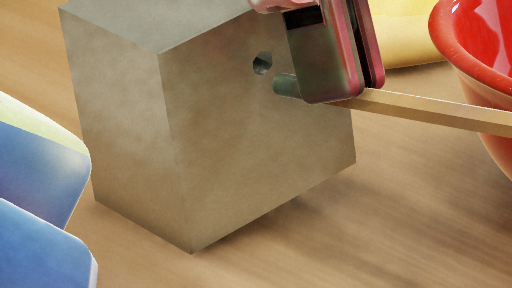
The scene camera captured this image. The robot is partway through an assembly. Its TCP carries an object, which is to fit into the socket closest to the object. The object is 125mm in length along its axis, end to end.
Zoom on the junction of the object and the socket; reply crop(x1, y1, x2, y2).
crop(190, 30, 300, 140)
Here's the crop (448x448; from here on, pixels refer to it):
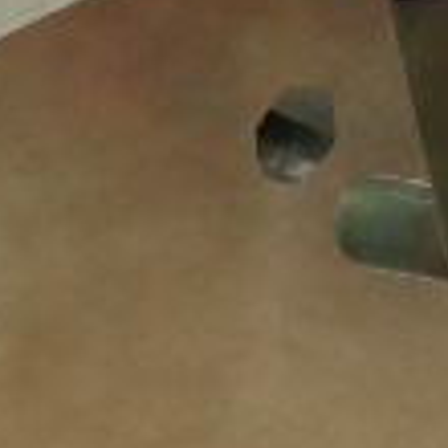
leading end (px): [364, 220]
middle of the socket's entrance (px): [296, 134]
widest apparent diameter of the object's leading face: 95 px
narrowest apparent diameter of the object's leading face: 71 px
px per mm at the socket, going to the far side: 9.8
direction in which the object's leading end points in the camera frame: [-0.65, -0.14, 0.75]
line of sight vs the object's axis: 41.7 degrees
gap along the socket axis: 12 mm
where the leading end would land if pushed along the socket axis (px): [260, 173]

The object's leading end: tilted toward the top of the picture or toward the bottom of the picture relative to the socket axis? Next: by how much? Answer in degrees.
9.5 degrees down

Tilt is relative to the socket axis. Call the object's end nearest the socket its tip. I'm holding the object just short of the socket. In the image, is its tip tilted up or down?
Down

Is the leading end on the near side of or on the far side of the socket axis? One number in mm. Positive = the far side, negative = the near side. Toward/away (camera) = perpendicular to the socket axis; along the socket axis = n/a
-2

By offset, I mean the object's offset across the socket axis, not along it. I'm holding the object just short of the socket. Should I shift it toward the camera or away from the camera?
I should shift it away from the camera.

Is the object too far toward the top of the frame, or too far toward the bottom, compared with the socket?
Too far toward the bottom

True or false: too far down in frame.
True
